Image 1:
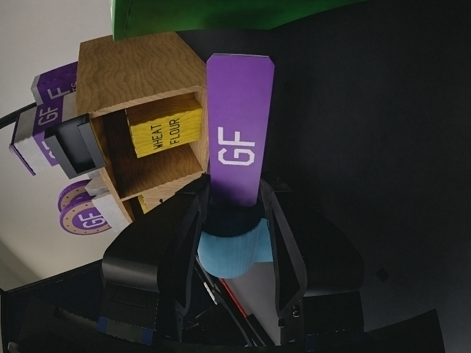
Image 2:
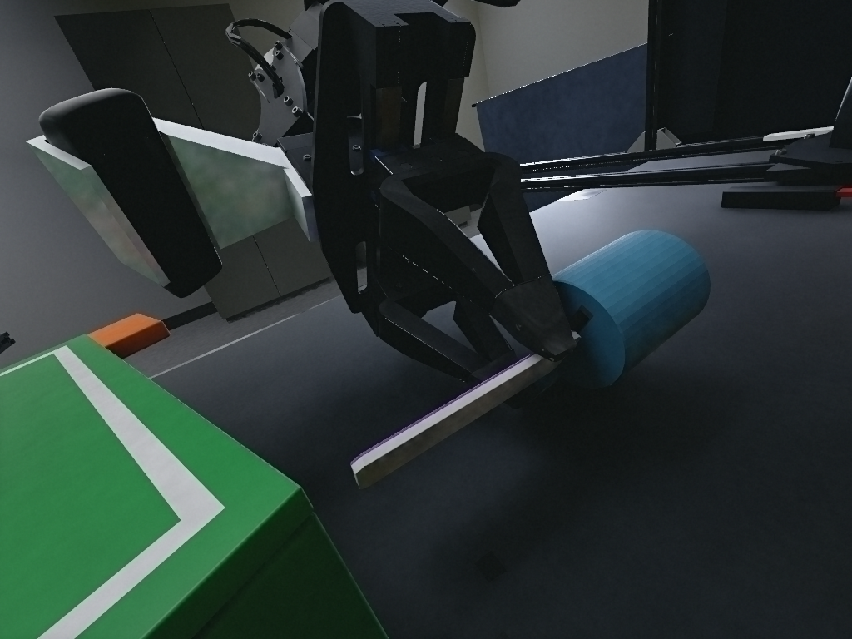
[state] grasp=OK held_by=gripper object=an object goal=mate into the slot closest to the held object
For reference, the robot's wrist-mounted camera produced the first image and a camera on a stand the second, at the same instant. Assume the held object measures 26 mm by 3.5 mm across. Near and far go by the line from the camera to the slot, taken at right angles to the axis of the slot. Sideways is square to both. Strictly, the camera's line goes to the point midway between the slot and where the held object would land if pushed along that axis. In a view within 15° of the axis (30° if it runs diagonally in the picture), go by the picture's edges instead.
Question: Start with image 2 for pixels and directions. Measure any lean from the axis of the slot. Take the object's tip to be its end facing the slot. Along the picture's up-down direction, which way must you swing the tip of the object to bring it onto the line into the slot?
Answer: Upward
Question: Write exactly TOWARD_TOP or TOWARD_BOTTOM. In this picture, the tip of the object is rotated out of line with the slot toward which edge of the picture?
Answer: TOWARD_BOTTOM
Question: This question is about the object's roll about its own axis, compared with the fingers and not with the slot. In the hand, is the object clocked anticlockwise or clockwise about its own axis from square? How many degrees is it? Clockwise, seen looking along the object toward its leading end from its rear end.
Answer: Clockwise, 1°
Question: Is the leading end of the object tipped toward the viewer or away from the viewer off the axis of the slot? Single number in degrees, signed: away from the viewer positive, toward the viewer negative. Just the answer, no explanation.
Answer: -1
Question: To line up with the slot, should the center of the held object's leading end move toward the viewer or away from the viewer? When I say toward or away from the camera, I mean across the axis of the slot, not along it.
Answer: Toward
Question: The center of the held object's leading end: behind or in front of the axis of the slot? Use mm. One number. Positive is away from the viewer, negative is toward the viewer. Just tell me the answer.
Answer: +3.8
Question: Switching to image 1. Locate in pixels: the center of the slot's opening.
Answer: x=226, y=207
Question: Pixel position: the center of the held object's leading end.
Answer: x=234, y=203
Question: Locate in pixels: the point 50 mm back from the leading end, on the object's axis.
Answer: x=237, y=130
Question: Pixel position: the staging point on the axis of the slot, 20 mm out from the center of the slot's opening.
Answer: x=226, y=182
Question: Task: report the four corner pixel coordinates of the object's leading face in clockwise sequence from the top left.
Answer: x=214, y=200, x=253, y=202, x=253, y=206, x=214, y=204
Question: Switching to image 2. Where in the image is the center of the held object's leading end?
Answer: x=565, y=349
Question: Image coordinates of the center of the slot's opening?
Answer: x=567, y=336
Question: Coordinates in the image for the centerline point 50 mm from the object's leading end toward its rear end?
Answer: x=454, y=417
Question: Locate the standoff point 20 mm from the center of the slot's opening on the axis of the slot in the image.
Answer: x=528, y=362
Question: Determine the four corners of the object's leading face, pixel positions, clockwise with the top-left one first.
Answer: x=576, y=328, x=583, y=335, x=556, y=367, x=550, y=360
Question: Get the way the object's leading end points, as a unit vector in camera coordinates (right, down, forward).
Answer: [0.84, -0.39, 0.37]
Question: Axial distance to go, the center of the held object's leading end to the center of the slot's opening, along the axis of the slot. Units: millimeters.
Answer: 1.2 mm
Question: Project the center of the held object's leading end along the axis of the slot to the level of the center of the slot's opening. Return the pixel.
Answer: x=567, y=347
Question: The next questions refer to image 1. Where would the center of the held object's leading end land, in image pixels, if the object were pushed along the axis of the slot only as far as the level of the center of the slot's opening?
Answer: x=234, y=204
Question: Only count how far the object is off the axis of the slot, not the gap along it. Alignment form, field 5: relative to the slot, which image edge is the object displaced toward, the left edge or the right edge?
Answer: Right edge
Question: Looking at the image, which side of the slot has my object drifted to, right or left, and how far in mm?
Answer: Right, 4.5 mm
